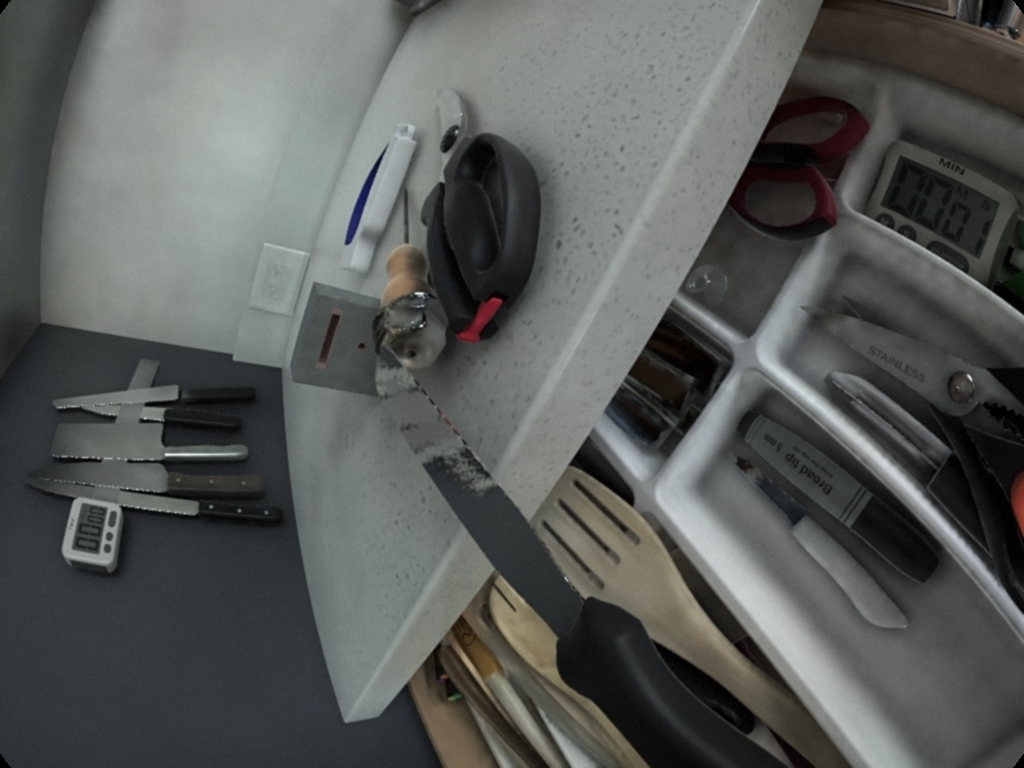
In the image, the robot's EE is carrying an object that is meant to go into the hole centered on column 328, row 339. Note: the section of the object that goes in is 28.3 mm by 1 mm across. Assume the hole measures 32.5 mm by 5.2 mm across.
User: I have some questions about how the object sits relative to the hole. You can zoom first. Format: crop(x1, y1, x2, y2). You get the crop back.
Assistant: crop(210, 160, 570, 520)
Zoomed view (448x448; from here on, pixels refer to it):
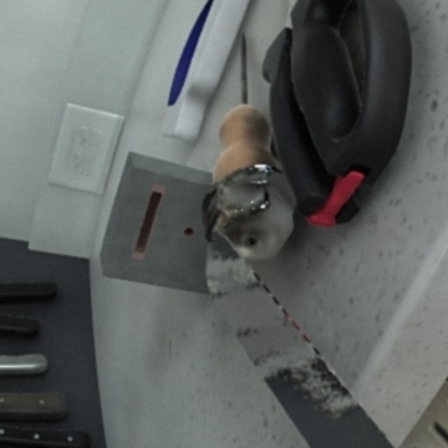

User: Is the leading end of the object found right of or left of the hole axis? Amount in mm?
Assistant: 19.0 mm right

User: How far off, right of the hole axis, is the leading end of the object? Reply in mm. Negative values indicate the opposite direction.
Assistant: 19.0

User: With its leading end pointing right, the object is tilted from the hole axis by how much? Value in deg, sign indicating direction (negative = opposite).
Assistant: -4

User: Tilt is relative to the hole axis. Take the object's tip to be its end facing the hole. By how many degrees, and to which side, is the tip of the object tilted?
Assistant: 4° to the left

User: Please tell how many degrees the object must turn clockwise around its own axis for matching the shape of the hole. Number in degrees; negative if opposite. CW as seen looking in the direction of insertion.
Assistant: 12

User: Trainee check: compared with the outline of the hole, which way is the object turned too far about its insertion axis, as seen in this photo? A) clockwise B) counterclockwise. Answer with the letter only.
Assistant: B

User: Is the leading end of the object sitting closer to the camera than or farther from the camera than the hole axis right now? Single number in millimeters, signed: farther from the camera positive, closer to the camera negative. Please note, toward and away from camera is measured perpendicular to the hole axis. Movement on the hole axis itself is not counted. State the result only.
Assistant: -3.6

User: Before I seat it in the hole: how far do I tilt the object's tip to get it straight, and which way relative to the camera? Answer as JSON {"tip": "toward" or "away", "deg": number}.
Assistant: {"tip": "away", "deg": 7}

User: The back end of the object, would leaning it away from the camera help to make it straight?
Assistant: No

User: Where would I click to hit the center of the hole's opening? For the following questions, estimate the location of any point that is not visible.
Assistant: [147, 222]

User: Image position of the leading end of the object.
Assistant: [208, 252]

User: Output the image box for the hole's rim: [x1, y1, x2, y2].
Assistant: [134, 190, 162, 253]

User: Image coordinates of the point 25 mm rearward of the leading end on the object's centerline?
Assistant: [232, 287]

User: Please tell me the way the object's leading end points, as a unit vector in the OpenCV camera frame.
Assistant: [-0.56, -0.53, 0.63]

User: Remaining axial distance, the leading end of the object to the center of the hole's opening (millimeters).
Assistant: 59.5 mm

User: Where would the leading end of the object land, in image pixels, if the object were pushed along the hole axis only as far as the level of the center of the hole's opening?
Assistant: [180, 200]
